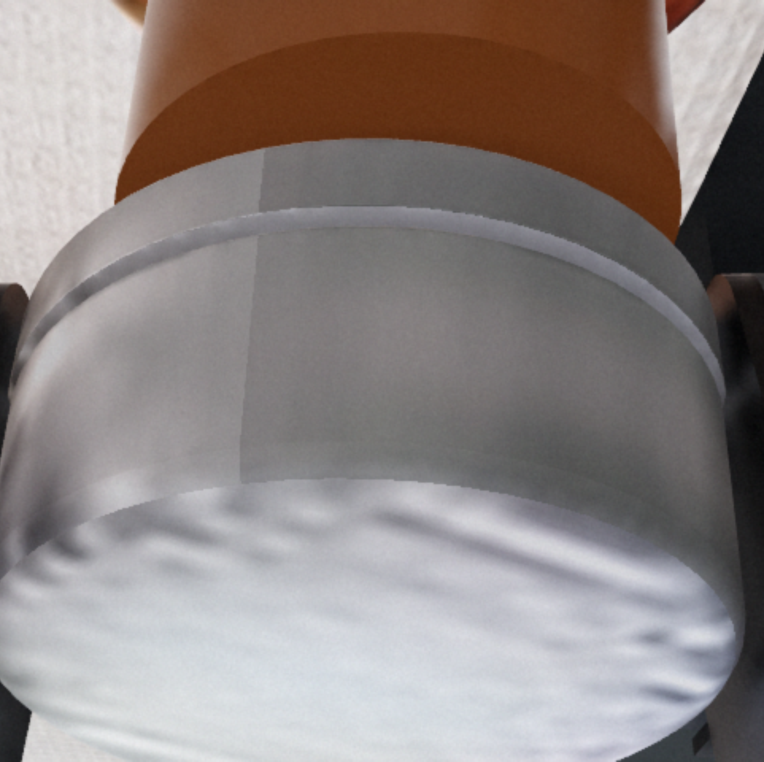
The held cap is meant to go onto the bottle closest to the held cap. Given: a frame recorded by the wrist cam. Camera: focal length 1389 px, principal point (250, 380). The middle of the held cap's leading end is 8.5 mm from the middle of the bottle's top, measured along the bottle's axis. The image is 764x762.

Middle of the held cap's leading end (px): (361, 381)
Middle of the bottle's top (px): (392, 236)
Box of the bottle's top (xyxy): [113, 30, 682, 380]
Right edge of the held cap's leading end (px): (710, 382)
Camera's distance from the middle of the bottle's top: 8.6 cm
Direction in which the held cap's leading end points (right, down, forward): [0.05, -0.81, 0.58]
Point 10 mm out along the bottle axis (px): (391, 376)
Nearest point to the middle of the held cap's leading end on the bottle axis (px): (391, 354)
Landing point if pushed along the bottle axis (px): (364, 266)

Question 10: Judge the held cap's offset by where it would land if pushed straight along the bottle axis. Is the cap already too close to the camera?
No

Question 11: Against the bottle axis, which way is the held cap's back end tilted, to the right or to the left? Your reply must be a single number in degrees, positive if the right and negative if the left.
1

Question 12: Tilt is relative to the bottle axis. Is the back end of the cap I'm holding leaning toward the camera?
Yes.

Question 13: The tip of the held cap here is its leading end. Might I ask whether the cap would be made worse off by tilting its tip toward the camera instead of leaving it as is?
No
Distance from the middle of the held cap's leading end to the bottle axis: 3.6 mm
